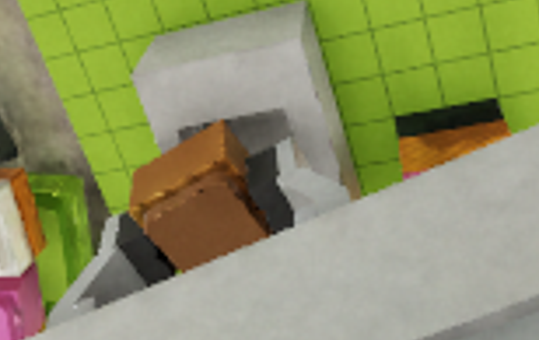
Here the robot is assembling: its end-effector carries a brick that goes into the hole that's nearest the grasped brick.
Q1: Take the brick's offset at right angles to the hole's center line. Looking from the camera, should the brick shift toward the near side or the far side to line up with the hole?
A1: Near side
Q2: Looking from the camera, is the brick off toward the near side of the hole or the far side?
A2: Far side
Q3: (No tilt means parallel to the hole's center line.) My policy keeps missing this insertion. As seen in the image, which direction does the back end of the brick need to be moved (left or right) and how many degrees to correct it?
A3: Left, 11 degrees
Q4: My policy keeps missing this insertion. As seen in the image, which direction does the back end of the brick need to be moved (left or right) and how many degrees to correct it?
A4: Left, 11 degrees
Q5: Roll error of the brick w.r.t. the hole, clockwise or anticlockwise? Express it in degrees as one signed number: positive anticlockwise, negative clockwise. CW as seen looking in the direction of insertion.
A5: 16
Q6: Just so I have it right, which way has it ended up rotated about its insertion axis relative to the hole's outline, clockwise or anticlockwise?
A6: Anticlockwise
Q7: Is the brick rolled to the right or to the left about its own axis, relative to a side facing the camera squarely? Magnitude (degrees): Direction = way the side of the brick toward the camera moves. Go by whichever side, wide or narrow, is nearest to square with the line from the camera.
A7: 33° left
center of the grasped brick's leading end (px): (207, 182)
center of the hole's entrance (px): (245, 166)
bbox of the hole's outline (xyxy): [176, 107, 314, 219]
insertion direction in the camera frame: [0.18, -0.39, 0.90]
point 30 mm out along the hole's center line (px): (231, 229)
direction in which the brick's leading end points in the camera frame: [-0.01, -0.41, 0.91]
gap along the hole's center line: 7.2 mm
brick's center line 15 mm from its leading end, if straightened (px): (198, 213)
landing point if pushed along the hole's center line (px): (211, 169)
